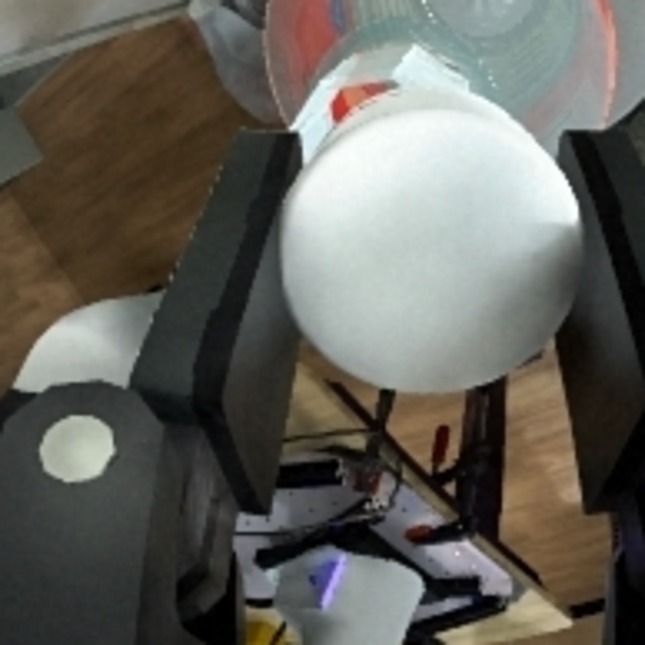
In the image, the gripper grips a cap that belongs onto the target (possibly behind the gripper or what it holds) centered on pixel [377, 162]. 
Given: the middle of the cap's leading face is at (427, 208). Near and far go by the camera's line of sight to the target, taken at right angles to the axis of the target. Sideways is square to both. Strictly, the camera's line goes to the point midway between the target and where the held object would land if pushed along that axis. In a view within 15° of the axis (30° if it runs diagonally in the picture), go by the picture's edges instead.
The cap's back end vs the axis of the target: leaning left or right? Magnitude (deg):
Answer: Right, 3°

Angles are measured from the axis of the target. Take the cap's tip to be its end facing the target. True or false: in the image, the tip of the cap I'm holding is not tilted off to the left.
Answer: False

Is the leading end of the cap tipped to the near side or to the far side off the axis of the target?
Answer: Far side

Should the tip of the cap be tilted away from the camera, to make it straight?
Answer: No
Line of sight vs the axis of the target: 25°
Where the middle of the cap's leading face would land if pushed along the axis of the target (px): (431, 194)

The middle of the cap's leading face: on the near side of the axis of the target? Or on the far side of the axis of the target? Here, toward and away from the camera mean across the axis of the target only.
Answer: Far side

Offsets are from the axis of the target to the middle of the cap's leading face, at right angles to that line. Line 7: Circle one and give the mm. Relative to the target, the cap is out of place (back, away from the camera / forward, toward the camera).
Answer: Back, away from the camera, 1.3 mm
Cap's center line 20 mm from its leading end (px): (429, 265)
